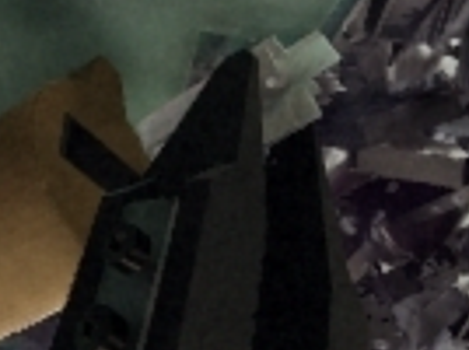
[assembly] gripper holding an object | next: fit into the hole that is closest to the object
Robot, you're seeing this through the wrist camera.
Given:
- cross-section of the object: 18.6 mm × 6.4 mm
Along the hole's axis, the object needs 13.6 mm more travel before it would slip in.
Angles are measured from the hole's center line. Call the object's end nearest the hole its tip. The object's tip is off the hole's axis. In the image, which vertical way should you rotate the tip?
Up

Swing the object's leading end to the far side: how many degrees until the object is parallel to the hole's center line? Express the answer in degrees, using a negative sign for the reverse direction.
3

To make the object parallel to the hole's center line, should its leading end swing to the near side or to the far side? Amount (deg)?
far side, 3°

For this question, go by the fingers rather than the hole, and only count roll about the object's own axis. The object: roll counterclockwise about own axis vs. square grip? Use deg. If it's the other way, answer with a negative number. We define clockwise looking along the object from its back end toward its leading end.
10

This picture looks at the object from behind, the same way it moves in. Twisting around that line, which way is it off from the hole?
Counterclockwise.
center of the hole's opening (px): (105, 167)
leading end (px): (167, 157)
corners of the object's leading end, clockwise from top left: (135, 123), (190, 162), (197, 189), (141, 150)
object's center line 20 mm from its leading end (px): (252, 104)
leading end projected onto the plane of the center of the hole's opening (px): (113, 186)
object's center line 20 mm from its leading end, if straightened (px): (254, 109)
